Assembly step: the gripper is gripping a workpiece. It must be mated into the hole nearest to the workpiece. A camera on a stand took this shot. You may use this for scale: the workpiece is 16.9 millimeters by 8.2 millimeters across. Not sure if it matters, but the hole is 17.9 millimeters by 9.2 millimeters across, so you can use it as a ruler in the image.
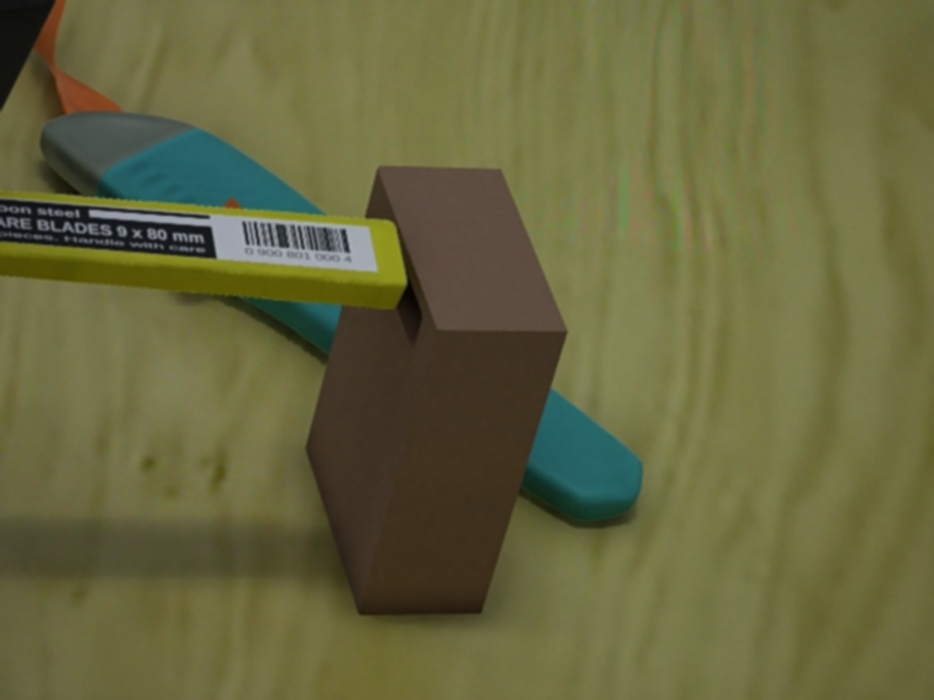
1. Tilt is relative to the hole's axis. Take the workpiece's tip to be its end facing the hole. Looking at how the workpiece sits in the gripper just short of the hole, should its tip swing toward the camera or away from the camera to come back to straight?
Its tip should swing 2° toward the camera.
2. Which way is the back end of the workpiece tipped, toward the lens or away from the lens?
Toward the lens
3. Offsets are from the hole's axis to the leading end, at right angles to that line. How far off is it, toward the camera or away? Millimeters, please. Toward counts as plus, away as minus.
+2.7 mm
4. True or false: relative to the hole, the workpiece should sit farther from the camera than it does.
True
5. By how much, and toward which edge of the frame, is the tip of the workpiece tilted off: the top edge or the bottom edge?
3° toward the bottom edge
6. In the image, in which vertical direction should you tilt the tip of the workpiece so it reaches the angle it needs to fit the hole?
Up
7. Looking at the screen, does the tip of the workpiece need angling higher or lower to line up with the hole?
Higher
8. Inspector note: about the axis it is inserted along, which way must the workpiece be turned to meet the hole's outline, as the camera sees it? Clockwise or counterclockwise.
counterclockwise
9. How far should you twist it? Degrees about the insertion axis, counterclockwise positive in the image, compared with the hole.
+11
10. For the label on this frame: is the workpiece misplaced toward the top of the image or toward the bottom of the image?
Top
